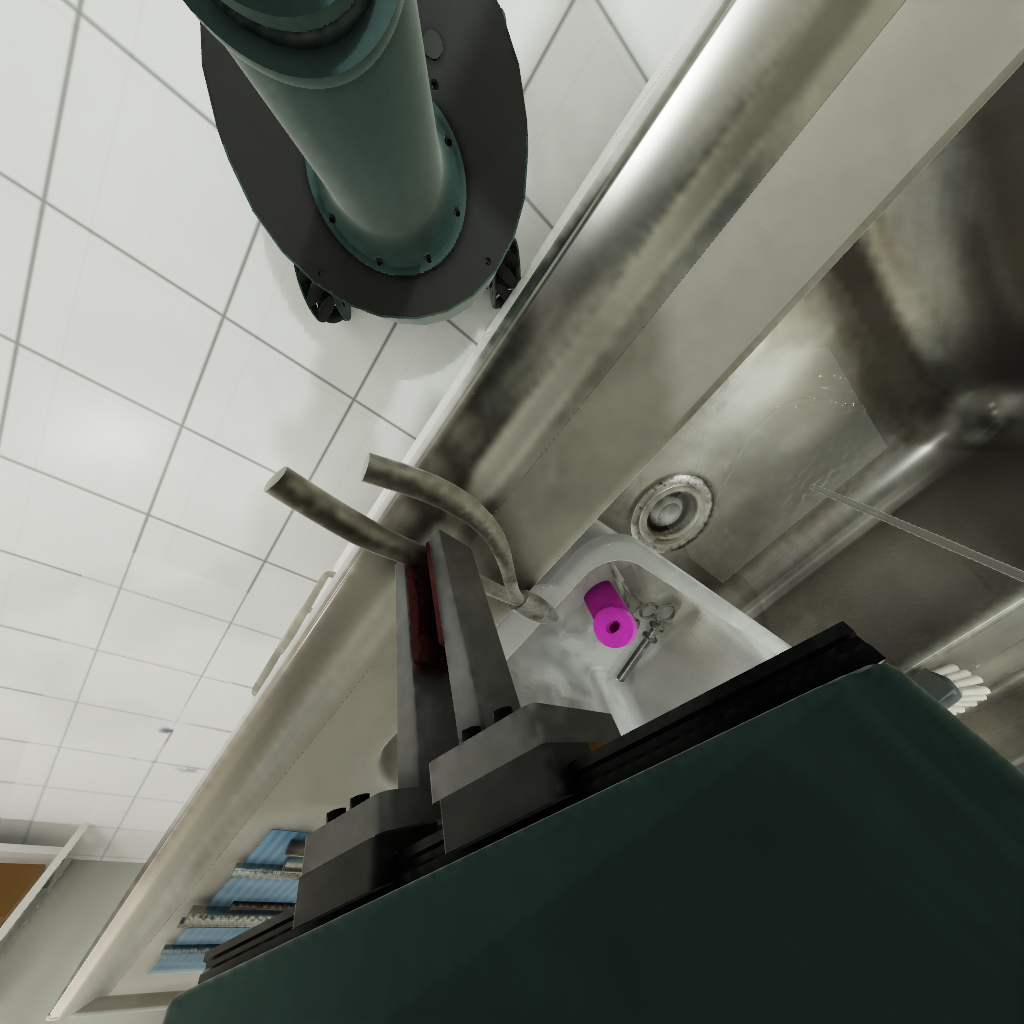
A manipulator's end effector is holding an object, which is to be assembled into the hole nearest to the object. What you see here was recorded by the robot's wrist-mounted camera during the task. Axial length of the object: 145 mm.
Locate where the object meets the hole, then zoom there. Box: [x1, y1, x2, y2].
[480, 560, 640, 720]
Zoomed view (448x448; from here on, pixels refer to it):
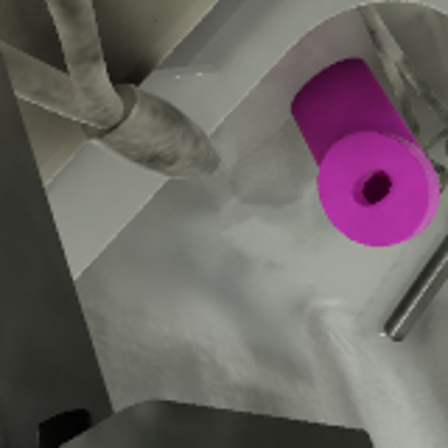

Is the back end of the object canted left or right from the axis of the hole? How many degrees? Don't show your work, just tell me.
Left, 7°

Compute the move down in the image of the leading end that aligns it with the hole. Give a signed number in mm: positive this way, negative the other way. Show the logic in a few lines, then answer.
Leading end at x=205, y=164, hole at x=371, y=187
Gap along the axis ≈ 141.8 mm
Pushed straight in, it lands at x=368, y=168
Its miss has a component of 19.4 px up in the image
Scale that way ≈ 3.24 px/mm
Offset = 19.4 / 3.24 = 6.0 mm
Answer: 6.0

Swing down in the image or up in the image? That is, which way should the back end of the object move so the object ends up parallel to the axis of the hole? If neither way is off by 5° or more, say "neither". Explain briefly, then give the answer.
Leading end at x=205, y=164
50 mm back along its center line: x=54, y=81
If it were straight, that would be at x=82, y=162
The difference has a component of 82.3 px up in the image
At about 6.6 px/mm, that's 82.3 / 6.6 = 12.5 mm
Its back end leans asin(12.5 / 50) = 14° that way, so its leading end points down in the image
Answer: Down
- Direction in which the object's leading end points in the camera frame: [0.58, 0.49, 0.65]
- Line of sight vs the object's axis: 33°
